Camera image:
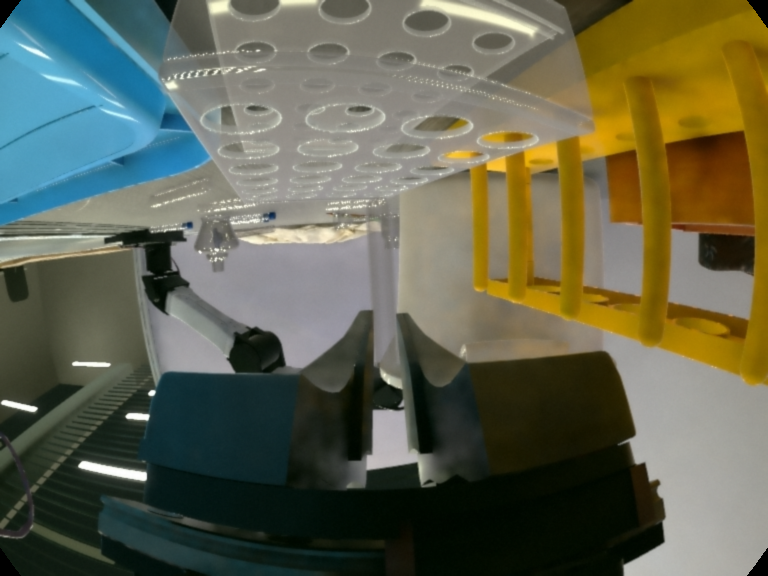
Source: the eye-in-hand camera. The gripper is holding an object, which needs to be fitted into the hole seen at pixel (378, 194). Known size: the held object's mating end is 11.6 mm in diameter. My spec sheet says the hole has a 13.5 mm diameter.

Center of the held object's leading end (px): [377, 196]
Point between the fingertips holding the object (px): [383, 309]
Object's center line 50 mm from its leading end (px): [383, 305]
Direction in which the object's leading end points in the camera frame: [-0.05, -1.00, -0.05]
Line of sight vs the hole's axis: 82°
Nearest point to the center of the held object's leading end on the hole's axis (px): [378, 199]
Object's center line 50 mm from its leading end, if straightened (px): [381, 303]
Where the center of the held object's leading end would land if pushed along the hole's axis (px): [377, 192]
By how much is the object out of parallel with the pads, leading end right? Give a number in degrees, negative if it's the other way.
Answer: 0
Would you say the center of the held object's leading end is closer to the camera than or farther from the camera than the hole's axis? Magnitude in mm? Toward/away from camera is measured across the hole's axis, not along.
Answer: Hard to tell from this view: somewhere between 13 mm closer and 2 mm farther. A closer look or another angle would help.
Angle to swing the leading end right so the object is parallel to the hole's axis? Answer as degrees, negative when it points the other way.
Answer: 1
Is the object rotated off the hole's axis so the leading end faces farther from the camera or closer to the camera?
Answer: Farther
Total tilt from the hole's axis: 6°
